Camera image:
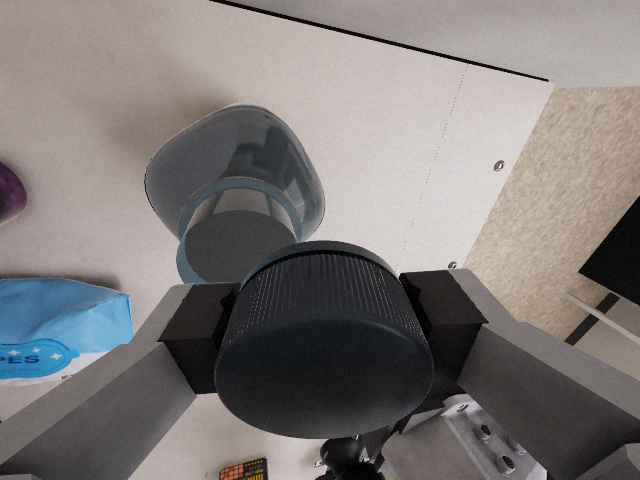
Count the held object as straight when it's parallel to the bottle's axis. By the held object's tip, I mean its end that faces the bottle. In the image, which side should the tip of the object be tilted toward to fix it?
Left
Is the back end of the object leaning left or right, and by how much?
Left, 12.4°
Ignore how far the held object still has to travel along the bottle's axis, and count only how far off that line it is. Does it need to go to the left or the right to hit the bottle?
left
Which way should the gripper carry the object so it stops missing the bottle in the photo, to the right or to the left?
It should carry it to the left.
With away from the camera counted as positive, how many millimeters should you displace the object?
-4.7 mm
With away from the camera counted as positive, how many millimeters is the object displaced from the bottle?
4.7 mm
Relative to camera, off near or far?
Far
